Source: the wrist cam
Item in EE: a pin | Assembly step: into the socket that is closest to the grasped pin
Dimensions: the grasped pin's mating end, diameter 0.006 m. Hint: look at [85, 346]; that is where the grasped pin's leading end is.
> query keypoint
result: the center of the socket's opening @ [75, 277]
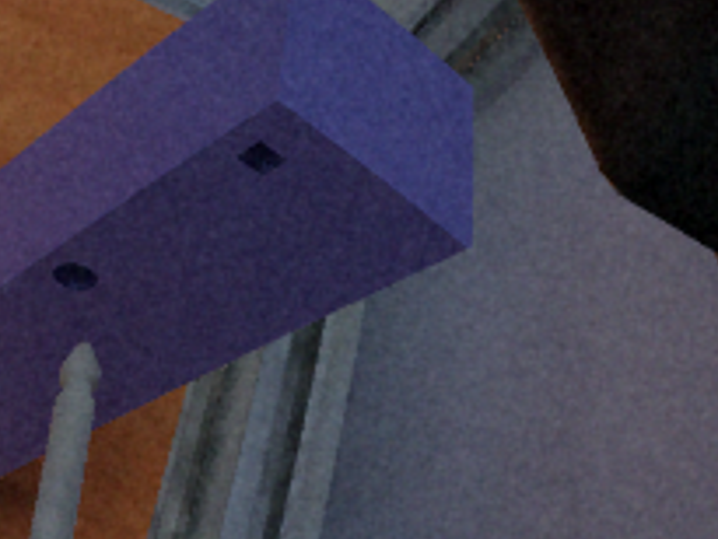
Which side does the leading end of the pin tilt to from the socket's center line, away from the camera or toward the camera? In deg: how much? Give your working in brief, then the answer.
Leading end at [85, 346]
30 mm back along its center line: [58, 500]
If it were straight, that would be at [48, 514]
The difference has a component of 13.9 px toward the camera
At about 3.02 px/mm, that's 13.9 / 3.02 = 4.6 mm
Its back end leans asin(4.6 / 30) = 9° that way, so its leading end points away from the camera
=> Away, 9 degrees
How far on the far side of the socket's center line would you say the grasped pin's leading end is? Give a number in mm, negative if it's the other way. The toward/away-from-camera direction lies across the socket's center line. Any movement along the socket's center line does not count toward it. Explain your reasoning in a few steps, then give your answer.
Leading end at [85, 346], socket at [75, 277]
Gap along the axis ≈ 19.1 mm
Pushed straight in, it lands at [105, 251]
Its miss has a component of 31.8 px toward the camera
Scale that way ≈ 3.53 px/mm
Offset = 31.8 / 3.53 = 9.0 mm
=> -9.0
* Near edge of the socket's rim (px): [77, 264]
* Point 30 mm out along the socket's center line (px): [41, 426]
